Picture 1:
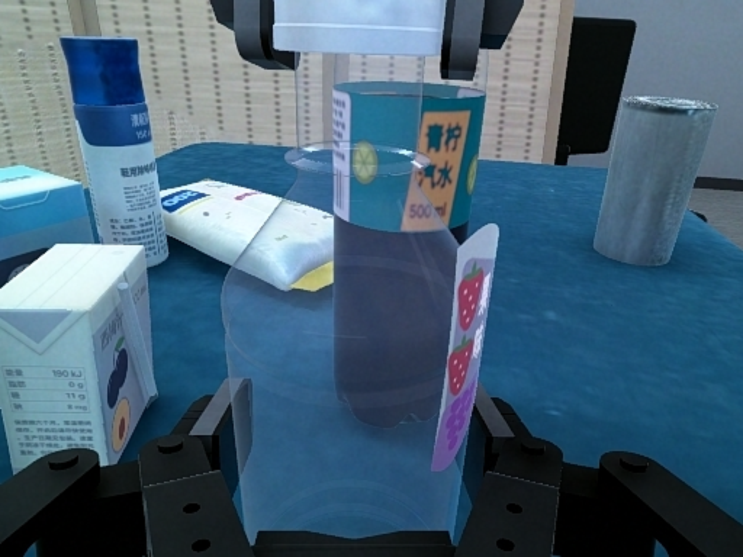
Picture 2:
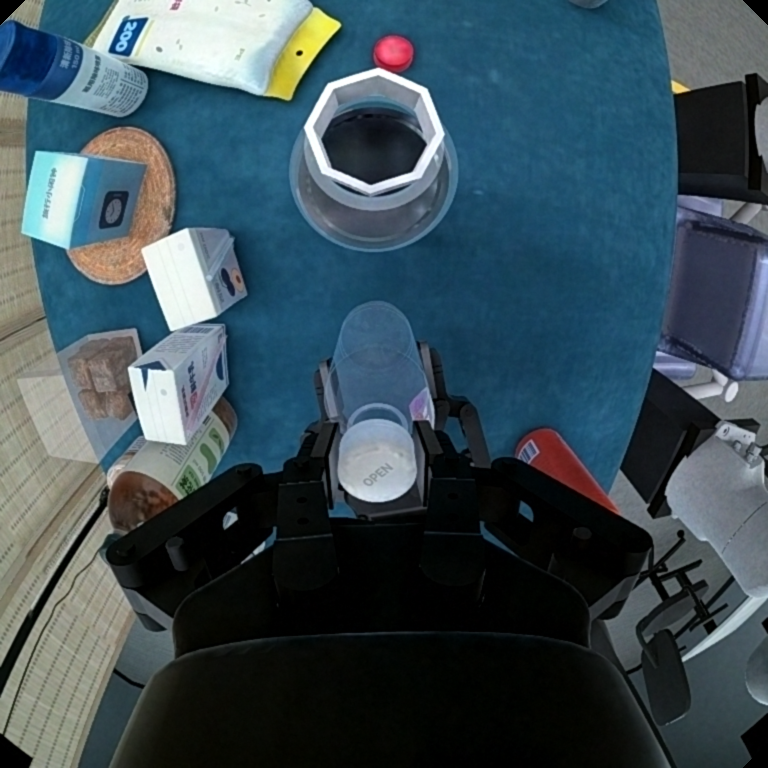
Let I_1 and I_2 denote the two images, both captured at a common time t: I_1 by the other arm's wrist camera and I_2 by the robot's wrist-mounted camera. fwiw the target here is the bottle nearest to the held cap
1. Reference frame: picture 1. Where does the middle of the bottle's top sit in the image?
[358, 151]
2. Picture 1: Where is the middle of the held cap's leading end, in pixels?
[359, 52]
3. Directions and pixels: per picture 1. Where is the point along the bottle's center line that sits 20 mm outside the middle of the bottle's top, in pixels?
[361, 46]
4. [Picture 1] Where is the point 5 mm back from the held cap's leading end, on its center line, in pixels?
[360, 23]
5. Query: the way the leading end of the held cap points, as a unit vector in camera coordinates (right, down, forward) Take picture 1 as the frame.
[-0.03, 0.91, 0.42]
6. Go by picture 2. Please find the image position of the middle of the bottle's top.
[377, 431]
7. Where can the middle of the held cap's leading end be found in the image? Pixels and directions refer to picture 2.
[376, 450]
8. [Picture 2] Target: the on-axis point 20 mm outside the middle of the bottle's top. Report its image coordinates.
[378, 456]
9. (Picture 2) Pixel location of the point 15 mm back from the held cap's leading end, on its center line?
[377, 472]
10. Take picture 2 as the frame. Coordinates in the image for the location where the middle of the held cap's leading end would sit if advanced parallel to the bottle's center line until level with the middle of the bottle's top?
[376, 427]
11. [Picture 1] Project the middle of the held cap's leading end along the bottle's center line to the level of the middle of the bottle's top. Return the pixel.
[357, 148]
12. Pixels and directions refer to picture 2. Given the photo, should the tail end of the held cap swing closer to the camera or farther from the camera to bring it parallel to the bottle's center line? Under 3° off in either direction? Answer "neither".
neither
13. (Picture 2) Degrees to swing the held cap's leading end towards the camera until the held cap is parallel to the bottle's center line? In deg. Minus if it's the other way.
1
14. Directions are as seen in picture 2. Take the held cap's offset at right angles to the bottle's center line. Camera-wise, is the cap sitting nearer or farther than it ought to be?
nearer
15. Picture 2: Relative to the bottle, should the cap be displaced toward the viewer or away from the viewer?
Away from the viewer
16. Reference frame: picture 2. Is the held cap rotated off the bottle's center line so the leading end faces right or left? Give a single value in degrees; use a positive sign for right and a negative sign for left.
0
